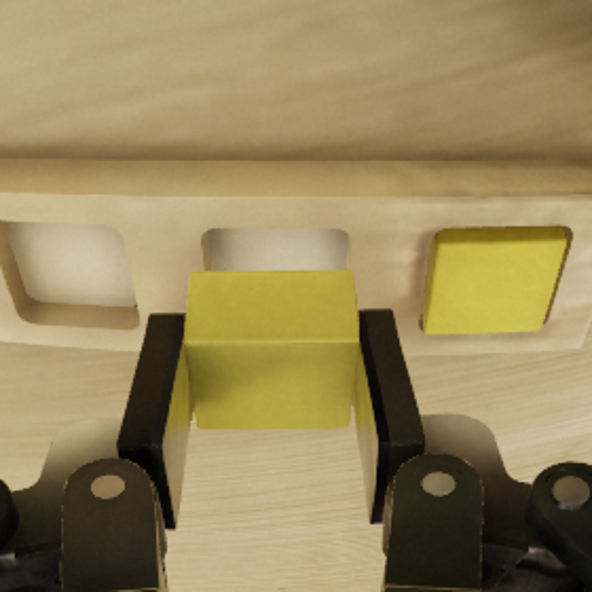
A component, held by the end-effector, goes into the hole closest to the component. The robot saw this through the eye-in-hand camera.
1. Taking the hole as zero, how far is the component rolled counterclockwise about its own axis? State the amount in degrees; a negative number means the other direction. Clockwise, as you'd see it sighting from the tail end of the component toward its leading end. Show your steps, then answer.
Across its leading end, its midline runs from [195, 318] to [348, 316]
Matched to the hole, that would run from [195, 319] to [349, 315]
So it's rolled about 1° clockwise
Final answer: -1
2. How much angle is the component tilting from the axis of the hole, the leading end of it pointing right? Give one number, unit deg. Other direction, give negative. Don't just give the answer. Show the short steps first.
Leading end at [272, 318]
10 mm back along its center line: [272, 358]
If it were straight, that would be at [269, 357]
The difference has a component of 3.1 px right
At about 5.25 px/mm, that's 3.1 / 5.25 = 0.6 mm
Its tail end leans asin(0.6 / 10) = 3° that way, so its leading end points left
Final answer: -3
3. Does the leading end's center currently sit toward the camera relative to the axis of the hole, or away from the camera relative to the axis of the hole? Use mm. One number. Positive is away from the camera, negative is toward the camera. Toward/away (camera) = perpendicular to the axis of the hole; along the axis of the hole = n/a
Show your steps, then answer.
Leading end at [272, 318], hole at [277, 285]
Gap along the axis ≈ 23.2 mm
Pushed straight in, it lands at [277, 240]
Its miss has a component of 45.1 px toward the camera
Scale that way ≈ 3.11 px/mm
Offset = 45.1 / 3.11 = 14.5 mm
Final answer: -14.5
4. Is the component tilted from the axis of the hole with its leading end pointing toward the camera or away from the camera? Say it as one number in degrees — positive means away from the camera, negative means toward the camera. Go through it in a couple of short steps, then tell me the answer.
If it were straight, the component would be seen about 48° from end-on
It's seen about 52° from end-on
Its tail end leans 52 - 48 = 4° away from the camera, so its leading end points toward the camera
Final answer: -4
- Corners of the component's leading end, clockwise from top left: [189, 268], [354, 266], [344, 360], [201, 361]
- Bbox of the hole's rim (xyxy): [198, 227, 351, 336]
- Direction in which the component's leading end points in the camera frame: [0.01, -0.59, 0.81]
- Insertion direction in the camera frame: [0.07, -0.54, 0.84]
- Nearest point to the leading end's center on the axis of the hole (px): [272, 362]
